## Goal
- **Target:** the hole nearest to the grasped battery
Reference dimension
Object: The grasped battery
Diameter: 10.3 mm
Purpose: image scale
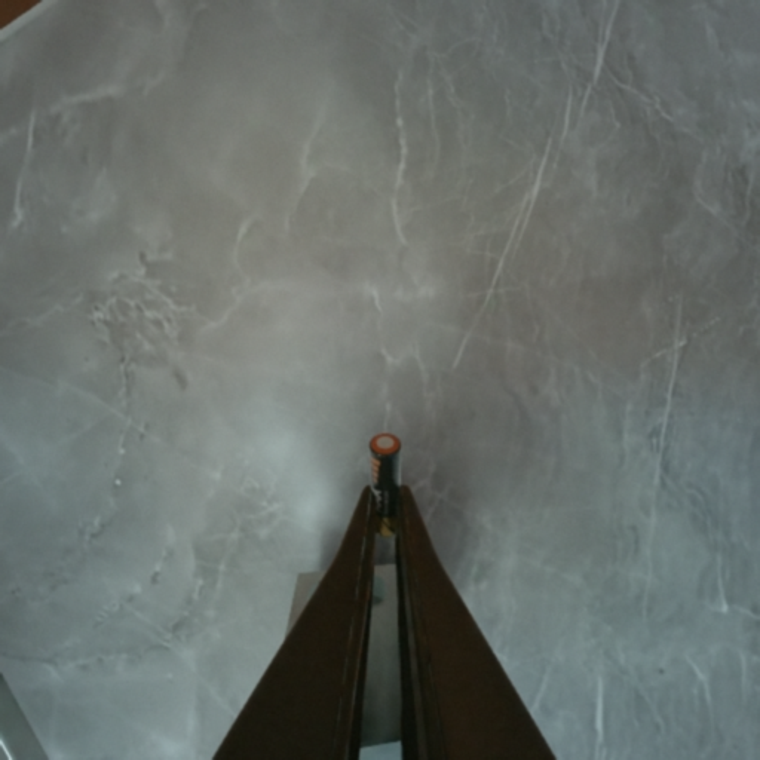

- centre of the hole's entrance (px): [373, 589]
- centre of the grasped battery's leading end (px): [385, 526]
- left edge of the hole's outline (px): [360, 588]
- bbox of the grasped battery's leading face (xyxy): [373, 514, 398, 540]
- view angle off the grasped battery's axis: 31°
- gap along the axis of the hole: 27 mm
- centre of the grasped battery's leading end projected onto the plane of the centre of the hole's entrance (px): [384, 575]

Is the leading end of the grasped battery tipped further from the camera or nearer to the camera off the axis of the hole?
further

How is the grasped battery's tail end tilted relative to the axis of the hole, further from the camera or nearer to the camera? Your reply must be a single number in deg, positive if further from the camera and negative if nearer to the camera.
-11

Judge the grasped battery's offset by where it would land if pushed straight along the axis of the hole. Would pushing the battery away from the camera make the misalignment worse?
Yes

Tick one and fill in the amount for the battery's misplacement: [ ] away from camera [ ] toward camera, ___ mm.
Away from camera, 5 mm
